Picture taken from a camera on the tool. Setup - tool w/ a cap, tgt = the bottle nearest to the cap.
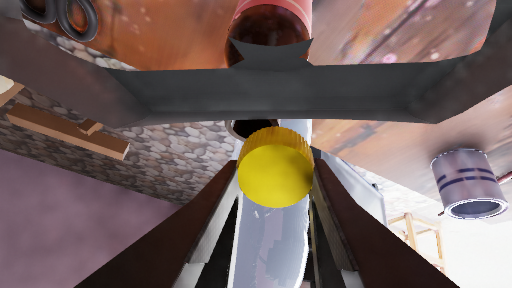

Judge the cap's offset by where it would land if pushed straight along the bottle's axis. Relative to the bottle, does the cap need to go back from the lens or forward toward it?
Forward toward the lens, 3 mm.
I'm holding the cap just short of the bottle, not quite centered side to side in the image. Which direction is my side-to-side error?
Rightward.
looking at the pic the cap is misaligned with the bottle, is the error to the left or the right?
to the right
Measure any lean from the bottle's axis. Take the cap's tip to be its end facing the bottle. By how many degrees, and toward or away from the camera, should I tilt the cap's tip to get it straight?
26 degrees, toward the camera.
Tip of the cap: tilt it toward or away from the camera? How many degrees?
Toward, 26°
